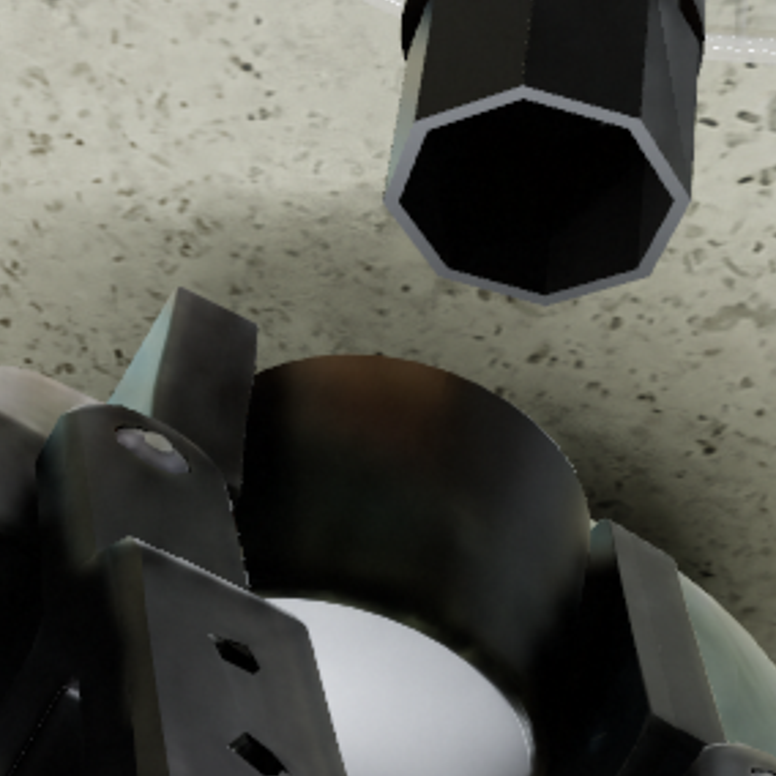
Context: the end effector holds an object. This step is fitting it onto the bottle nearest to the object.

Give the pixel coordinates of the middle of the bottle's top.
[533, 202]
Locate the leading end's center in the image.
[385, 506]
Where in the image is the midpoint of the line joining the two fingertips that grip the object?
[365, 515]
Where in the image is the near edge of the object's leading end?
[405, 354]
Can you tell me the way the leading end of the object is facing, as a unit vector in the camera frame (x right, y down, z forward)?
[0.23, -0.64, 0.73]
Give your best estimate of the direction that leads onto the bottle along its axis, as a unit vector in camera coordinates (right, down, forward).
[0.15, -0.74, 0.65]
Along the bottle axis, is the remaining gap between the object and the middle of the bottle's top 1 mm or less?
No
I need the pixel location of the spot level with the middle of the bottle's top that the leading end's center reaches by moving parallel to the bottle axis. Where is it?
[435, 186]
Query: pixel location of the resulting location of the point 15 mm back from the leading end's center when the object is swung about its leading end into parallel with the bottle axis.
[362, 659]
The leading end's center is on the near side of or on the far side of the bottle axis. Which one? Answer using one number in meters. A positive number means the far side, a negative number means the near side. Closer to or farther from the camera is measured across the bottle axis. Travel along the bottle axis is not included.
0.000
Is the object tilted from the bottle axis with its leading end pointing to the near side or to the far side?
Far side
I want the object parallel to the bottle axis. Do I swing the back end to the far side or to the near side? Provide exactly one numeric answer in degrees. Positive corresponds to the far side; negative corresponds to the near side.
7
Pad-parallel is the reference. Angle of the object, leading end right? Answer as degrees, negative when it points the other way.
-1
